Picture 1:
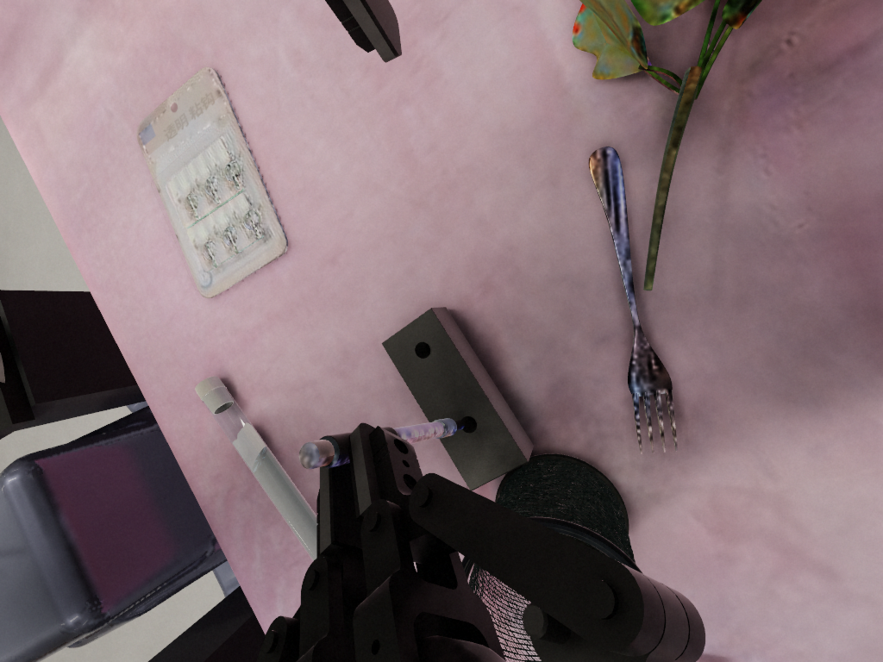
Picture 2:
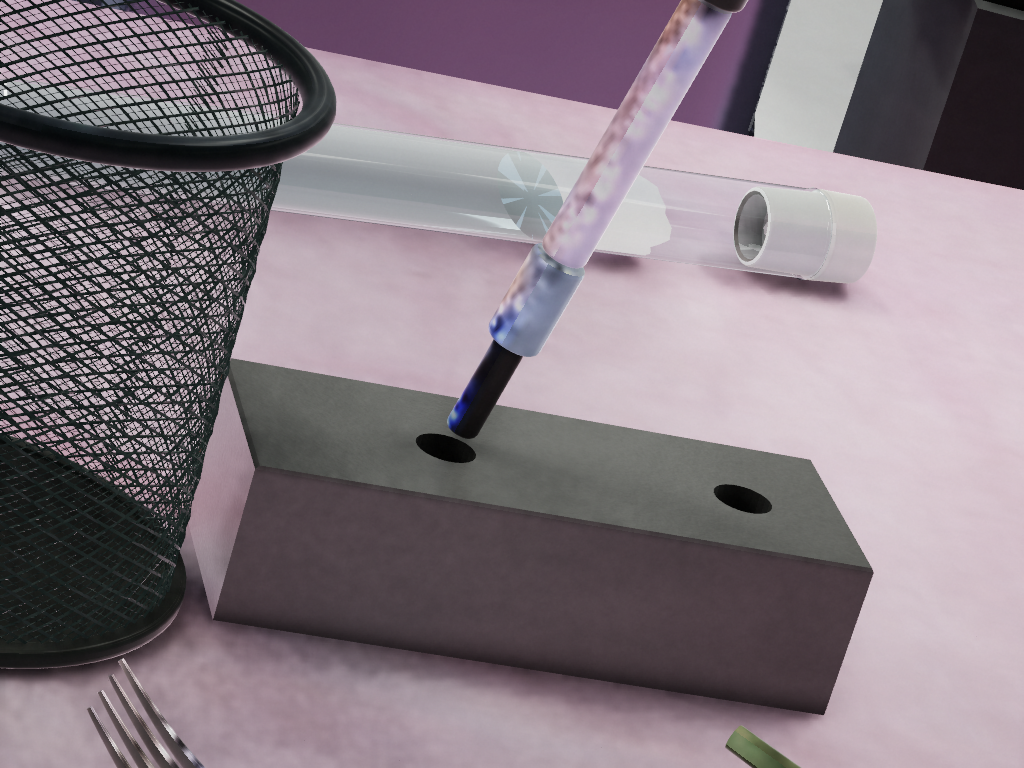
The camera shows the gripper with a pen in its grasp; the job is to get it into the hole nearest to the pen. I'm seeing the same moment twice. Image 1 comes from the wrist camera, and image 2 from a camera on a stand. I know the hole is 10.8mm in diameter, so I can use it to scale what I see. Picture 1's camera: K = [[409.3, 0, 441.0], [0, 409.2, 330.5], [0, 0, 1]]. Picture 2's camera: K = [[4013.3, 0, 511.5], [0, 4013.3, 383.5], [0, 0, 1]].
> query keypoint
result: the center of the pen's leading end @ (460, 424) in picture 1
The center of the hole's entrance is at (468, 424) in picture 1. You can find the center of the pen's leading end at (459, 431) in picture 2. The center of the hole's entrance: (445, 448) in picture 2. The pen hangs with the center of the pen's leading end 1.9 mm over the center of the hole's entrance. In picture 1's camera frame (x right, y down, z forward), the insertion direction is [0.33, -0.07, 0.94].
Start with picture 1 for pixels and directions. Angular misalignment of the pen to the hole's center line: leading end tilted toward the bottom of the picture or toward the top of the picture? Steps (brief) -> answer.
Leading end at (460, 424)
50 mm back along its center line: (427, 431)
If it were straight, that would be at (433, 452)
The difference has a component of 19.4 px toward the top of the picture
At about 1.89 px/mm, that's 19.4 / 1.89 = 10.3 mm
Its back end leans asin(10.3 / 50) = 12° that way, so its leading end points toward the bottom of the picture
So: down
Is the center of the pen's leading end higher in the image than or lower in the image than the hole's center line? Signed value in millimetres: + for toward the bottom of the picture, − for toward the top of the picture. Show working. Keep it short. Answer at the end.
Leading end at (460, 424), hole at (468, 424)
Gap along the axis ≈ 1.9 mm
Pushed straight in, it lands at (461, 423)
Its miss has a component of 0.2 px toward the top of the picture
Scale that way ≈ 1.55 px/mm
Offset = 0.2 / 1.55 = 0.1 mm
So: -0.1
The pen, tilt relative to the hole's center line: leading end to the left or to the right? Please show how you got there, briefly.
Leading end at (460, 424)
50 mm back along its center line: (427, 431)
If it were straight, that would be at (433, 452)
The difference has a component of 6.1 px to the left
At about 1.82 px/mm, that's 6.1 / 1.82 = 3.4 mm
Its back end leans asin(3.4 / 50) = 4° that way, so its leading end points to the right
So: right
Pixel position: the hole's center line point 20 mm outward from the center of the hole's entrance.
(459, 434)
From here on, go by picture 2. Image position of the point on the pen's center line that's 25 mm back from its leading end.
(527, 315)
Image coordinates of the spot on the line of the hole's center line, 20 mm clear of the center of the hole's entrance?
(476, 345)
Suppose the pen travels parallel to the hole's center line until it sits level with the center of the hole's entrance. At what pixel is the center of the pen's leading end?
(456, 441)
